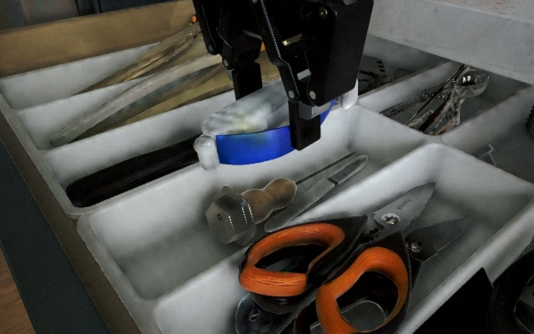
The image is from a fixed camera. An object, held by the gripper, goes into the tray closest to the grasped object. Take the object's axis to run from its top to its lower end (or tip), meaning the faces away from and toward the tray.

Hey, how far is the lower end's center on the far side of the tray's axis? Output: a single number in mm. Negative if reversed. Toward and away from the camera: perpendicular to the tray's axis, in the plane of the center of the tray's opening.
10.5
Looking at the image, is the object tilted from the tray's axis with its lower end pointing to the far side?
yes
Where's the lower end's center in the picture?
[283, 127]
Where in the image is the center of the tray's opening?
[280, 173]
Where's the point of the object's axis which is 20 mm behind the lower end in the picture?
[280, 104]
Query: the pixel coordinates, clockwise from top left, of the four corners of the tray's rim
[82, 217], [352, 102], [431, 139], [143, 307]
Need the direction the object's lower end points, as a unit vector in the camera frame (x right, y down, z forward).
[0.12, 0.76, 0.64]
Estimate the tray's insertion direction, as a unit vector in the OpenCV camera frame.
[0.00, 0.82, 0.58]
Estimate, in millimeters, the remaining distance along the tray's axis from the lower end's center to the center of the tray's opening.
34.7 mm
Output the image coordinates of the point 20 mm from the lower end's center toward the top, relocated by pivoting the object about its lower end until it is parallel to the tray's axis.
[284, 102]
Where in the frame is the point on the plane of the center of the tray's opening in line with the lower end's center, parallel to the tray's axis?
[282, 165]
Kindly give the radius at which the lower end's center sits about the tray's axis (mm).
10.6 mm
